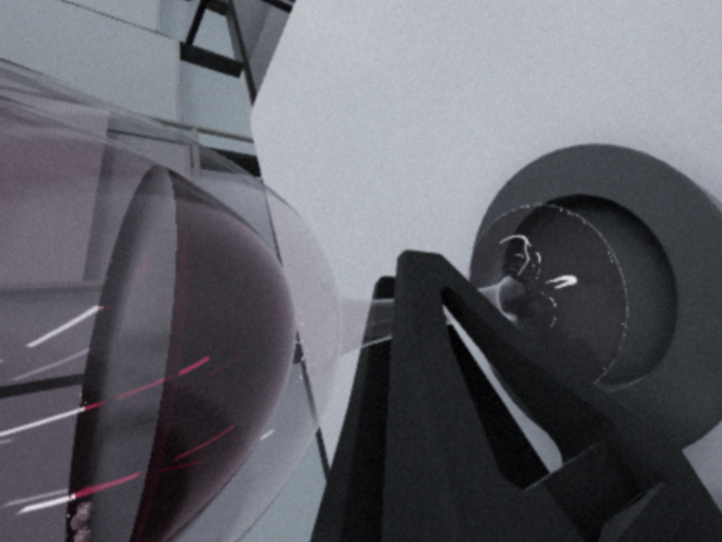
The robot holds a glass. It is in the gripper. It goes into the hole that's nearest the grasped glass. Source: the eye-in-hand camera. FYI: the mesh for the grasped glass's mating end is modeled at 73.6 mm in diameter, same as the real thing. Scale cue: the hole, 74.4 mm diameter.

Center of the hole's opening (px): [574, 287]
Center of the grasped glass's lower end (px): [536, 294]
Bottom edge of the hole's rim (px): [595, 392]
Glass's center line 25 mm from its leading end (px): [499, 299]
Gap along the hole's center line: 5.8 mm
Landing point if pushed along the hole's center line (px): [543, 293]
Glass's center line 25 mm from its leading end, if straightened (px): [496, 300]
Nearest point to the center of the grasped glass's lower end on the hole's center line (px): [567, 288]
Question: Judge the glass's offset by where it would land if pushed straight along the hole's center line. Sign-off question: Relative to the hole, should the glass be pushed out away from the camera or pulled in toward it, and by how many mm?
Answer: In toward the camera, 14.6 mm
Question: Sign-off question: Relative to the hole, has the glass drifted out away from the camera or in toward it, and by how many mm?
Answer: Out away from the camera, 14.6 mm
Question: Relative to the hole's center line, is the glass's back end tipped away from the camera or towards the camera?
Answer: Towards
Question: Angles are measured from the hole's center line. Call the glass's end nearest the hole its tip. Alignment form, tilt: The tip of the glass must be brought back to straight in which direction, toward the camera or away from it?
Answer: The tip must be brought back 3.1° toward the camera.
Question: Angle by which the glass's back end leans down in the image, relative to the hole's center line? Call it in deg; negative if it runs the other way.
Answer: +0.1
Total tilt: 3.1°
